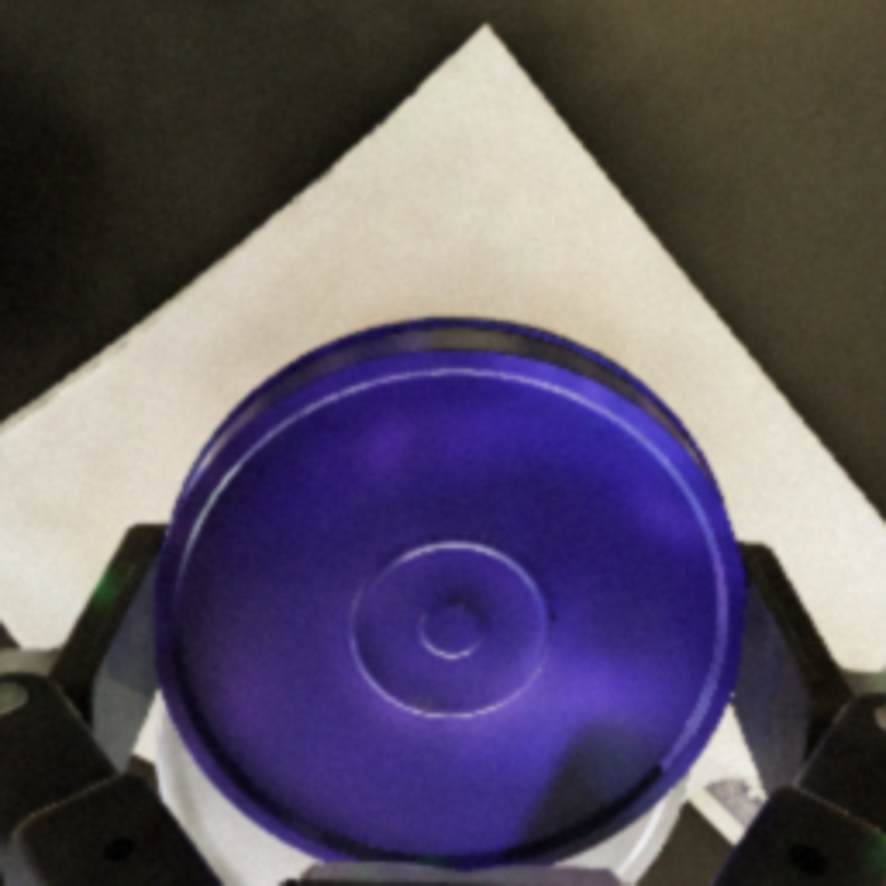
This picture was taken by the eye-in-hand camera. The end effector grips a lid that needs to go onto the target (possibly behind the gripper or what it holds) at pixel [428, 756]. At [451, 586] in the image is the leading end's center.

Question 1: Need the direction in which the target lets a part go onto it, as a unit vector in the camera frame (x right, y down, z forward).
[-0.05, -0.20, 0.98]
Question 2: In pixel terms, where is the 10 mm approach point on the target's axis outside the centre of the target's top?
[427, 804]
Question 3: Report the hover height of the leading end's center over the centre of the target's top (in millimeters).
1 mm
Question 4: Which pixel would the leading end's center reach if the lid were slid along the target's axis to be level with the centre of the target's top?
[451, 582]
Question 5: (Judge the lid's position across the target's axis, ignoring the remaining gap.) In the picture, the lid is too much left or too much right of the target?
Too much right
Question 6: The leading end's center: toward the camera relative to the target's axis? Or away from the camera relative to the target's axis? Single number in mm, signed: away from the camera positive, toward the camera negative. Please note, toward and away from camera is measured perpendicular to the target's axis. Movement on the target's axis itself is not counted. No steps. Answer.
-31
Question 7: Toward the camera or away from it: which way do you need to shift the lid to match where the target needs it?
Away
